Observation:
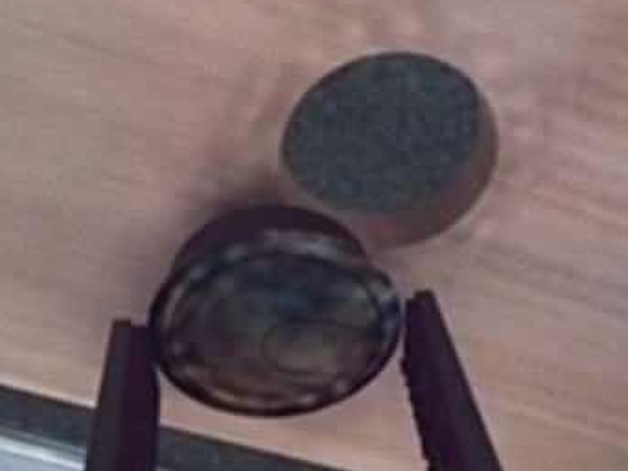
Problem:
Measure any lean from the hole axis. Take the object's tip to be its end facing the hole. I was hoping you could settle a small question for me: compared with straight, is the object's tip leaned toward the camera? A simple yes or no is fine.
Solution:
Yes
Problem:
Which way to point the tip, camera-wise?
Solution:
Away from the camera.
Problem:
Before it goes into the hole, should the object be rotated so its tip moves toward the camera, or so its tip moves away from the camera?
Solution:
It should be rotated so its tip moves away from the camera.
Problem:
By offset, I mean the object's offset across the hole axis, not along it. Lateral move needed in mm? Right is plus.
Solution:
28.8 mm
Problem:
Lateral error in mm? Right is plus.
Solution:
-28.8 mm
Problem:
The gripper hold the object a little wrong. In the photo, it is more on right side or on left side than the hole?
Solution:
Left side
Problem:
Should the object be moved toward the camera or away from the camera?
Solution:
toward the camera
